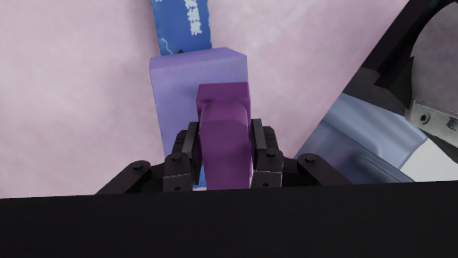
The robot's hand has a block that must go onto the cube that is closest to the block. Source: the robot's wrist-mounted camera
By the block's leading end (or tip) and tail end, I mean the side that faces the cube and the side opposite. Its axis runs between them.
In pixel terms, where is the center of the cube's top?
[205, 109]

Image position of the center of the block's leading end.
[226, 125]

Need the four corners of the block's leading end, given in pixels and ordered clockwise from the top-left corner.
[198, 83], [248, 81], [250, 160], [207, 162]

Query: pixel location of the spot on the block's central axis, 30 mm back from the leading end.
[226, 154]

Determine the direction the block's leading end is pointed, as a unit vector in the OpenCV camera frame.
[0.01, -0.58, 0.82]

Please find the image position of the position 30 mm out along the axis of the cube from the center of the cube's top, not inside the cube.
[213, 121]

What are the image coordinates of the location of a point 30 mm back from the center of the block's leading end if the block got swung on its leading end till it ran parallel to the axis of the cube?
[238, 141]

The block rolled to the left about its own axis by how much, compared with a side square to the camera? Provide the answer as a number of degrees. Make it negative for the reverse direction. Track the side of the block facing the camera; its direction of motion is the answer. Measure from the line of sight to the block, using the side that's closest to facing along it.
5

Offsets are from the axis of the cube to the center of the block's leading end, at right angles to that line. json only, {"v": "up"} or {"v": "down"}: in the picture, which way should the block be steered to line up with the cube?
{"v": "up"}

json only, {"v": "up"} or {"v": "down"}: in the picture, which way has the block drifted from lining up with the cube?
{"v": "down"}

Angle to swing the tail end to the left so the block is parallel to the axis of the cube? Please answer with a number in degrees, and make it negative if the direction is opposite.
-13

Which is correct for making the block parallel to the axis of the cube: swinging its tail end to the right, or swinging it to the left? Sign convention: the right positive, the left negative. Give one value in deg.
13

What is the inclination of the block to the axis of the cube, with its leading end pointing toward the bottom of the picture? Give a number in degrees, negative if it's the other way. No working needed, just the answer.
-16
